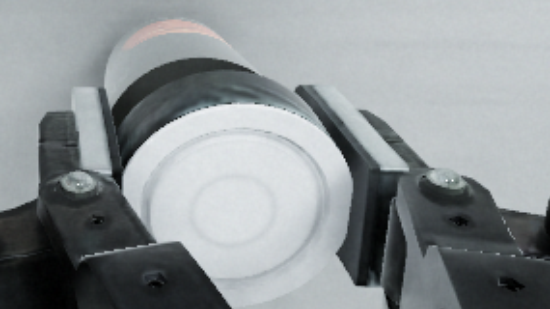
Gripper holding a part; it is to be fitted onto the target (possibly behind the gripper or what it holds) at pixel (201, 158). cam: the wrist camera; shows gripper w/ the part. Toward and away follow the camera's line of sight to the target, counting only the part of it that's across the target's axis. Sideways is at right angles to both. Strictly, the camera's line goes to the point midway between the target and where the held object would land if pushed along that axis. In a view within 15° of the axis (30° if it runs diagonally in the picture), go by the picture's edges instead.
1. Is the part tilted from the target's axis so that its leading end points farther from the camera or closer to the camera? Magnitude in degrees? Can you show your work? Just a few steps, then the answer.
If it were straight, the part would be seen about 17° from end-on
It's seen about 35° from end-on
Its rear end leans 35 - 17 = 18° farther from the camera, so its leading end points closer to the camera
Answer: Closer, 18°
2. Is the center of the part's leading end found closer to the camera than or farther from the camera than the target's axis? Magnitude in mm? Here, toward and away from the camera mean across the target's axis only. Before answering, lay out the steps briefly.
Leading end at (216, 169), target at (201, 158)
Gap along the axis ≈ 12.1 mm
Pushed straight on, it lands at (208, 152)
Its miss has a component of 2.9 px closer to the camera
Scale that way ≈ 5.05 px/mm
Offset = 2.9 / 5.05 = 0.6 mm
Answer: Closer, 0.6 mm
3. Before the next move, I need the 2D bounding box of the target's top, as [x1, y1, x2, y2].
[99, 57, 306, 256]
